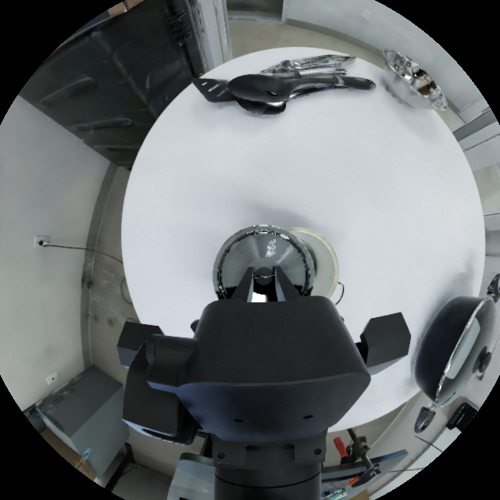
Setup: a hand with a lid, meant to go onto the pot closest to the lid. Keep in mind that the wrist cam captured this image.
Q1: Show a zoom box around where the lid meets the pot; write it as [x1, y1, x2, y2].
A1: [150, 160, 400, 410]
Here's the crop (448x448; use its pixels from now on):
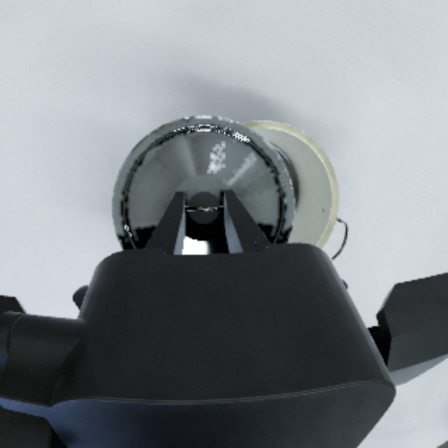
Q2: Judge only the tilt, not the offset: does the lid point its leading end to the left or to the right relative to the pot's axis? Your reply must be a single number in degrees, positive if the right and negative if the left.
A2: 1.7
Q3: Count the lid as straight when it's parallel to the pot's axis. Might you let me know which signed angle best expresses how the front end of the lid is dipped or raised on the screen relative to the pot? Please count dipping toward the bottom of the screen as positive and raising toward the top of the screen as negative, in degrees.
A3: +5.4°
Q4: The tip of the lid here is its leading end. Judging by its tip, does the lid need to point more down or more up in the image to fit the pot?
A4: up
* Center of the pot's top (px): [264, 203]
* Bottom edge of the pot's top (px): [261, 283]
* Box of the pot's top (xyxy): [180, 120, 339, 281]
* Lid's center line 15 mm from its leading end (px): [204, 208]
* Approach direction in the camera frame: [0.02, 0.00, 1.00]
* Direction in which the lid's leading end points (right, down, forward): [0.05, 0.09, 0.99]
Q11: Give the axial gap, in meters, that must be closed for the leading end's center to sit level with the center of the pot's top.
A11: Unclear from nearly end-on: about 0.009 to 0.030 m. A side view would help.
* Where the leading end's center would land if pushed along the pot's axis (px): [202, 204]
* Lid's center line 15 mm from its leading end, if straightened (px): [205, 211]
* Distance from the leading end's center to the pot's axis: 0.037 m
